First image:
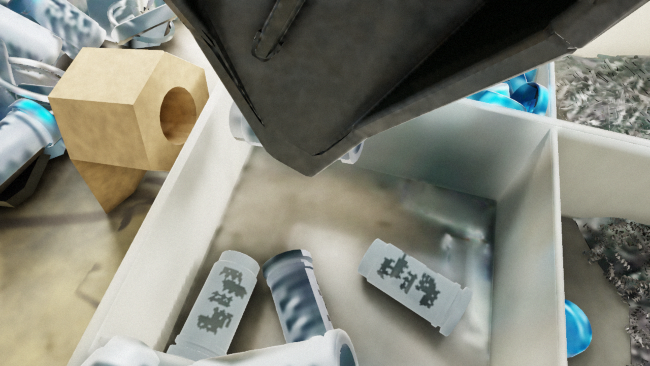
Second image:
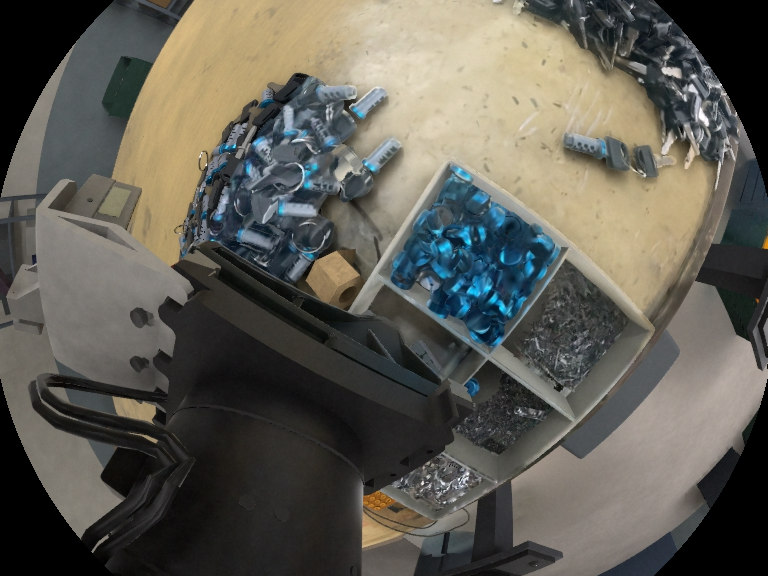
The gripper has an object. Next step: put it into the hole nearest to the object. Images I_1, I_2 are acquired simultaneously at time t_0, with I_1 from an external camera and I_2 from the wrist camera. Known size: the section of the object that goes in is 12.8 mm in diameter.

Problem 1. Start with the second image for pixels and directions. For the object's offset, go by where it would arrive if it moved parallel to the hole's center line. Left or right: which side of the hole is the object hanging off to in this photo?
left
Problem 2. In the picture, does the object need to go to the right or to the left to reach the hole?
It needs to go to the right.
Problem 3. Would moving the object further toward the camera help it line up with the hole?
No
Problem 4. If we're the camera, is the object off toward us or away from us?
toward us
